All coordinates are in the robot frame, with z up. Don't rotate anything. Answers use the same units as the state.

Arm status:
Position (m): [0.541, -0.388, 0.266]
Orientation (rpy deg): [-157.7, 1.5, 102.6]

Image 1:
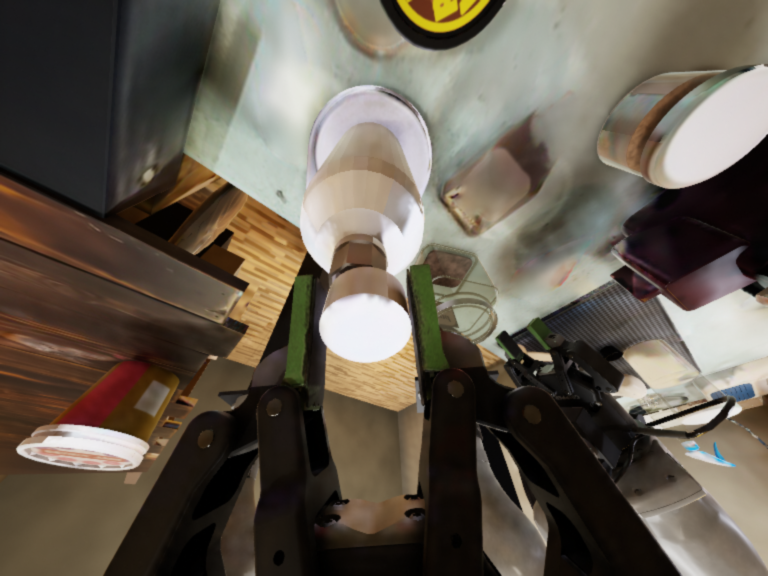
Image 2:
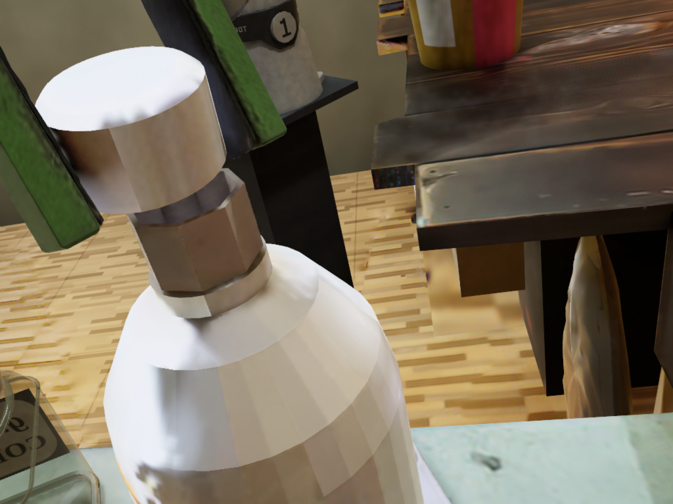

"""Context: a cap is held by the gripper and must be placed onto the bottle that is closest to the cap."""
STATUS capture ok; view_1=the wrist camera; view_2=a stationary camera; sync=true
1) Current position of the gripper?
[0.541, -0.388, 0.266]
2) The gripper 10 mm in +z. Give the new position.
[0.541, -0.388, 0.276]
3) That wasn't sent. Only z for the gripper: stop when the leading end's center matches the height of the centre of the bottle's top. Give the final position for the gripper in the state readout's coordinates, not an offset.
[0.541, -0.388, 0.257]
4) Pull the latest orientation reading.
[-157.7, 1.5, 102.6]
